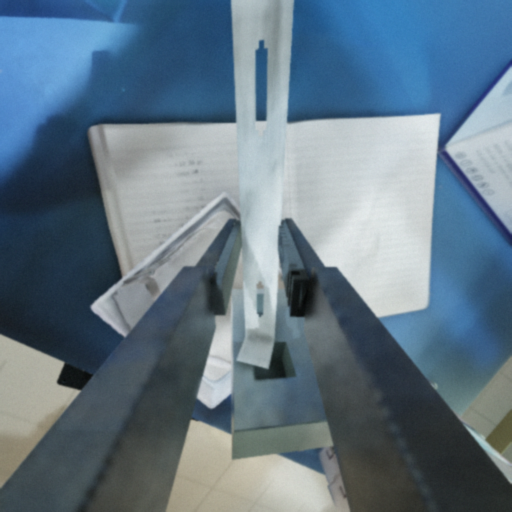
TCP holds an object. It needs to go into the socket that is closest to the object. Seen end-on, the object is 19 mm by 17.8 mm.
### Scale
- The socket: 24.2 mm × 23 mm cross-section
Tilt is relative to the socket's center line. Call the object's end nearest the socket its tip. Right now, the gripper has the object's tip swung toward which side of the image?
Right
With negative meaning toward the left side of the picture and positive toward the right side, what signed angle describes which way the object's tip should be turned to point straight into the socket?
-5°
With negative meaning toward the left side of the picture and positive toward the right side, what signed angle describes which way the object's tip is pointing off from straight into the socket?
+5°
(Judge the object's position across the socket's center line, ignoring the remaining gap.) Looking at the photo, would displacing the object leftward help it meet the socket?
No
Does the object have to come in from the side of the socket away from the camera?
Yes
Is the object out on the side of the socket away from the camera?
Yes
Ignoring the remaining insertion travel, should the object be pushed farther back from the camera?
No.
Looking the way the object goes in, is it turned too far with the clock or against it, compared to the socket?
With it
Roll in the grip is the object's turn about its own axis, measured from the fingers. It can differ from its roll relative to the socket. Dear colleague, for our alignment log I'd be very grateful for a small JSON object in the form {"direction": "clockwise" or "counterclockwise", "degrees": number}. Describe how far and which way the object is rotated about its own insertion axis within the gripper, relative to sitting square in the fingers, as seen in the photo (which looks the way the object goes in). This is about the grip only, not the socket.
{"direction": "clockwise", "degrees": 14}
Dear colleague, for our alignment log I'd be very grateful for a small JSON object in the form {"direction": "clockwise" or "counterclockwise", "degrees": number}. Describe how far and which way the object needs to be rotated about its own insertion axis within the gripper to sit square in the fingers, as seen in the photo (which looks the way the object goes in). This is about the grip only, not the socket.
{"direction": "counterclockwise", "degrees": 14}
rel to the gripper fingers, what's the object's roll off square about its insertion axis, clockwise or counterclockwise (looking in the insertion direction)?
clockwise
